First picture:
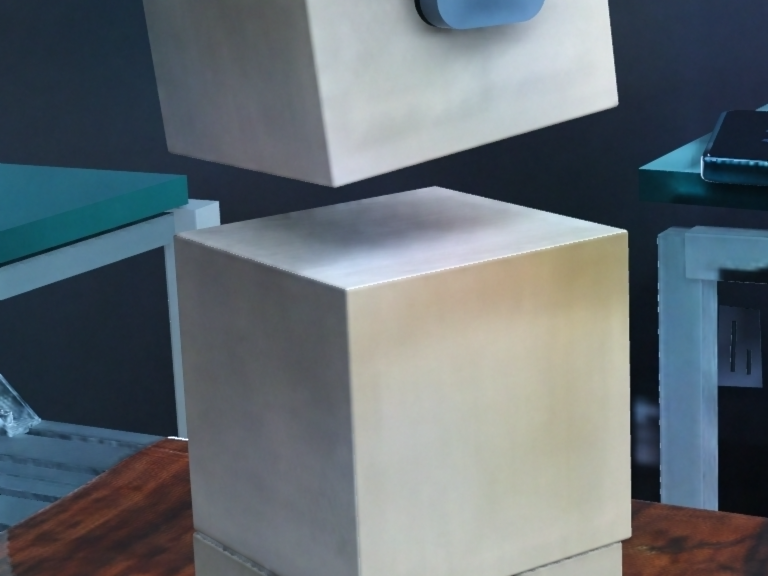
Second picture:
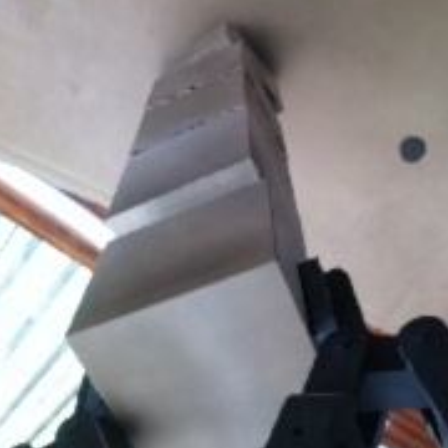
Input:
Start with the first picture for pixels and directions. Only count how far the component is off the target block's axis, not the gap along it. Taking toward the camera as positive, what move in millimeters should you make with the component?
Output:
4 mm
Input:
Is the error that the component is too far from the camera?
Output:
Yes
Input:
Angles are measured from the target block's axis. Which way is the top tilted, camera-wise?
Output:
Toward the camera.
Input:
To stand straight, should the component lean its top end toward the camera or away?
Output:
away
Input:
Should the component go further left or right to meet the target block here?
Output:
right
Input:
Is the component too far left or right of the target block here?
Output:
left
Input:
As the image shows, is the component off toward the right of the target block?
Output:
No
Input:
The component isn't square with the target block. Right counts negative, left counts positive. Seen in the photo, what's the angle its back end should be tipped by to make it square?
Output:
-6°
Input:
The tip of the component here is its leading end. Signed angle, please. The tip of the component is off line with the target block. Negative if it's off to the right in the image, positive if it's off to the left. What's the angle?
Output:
-6°
